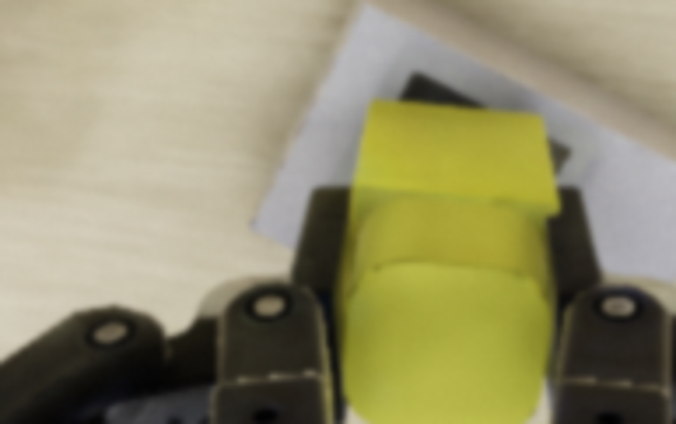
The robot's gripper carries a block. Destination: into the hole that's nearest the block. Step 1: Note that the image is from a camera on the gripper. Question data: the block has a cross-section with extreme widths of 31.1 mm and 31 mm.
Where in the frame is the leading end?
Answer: (448, 186)
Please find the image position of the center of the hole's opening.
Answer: (452, 183)
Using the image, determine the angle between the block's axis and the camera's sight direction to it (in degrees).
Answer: 24 degrees
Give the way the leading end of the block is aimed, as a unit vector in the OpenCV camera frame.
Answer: [0.01, -0.44, 0.90]
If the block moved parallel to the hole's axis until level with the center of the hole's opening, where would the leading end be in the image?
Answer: (448, 183)
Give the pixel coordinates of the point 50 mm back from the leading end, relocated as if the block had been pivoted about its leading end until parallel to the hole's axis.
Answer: (446, 333)
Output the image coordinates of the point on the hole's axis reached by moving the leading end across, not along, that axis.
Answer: (452, 186)
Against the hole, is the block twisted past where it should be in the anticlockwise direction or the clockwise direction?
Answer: anticlockwise
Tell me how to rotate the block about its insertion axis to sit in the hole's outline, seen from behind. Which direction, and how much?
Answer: Clockwise, 22 degrees
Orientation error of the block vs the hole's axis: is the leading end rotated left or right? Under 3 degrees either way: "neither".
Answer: neither
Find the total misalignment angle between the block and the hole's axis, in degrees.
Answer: 2 degrees
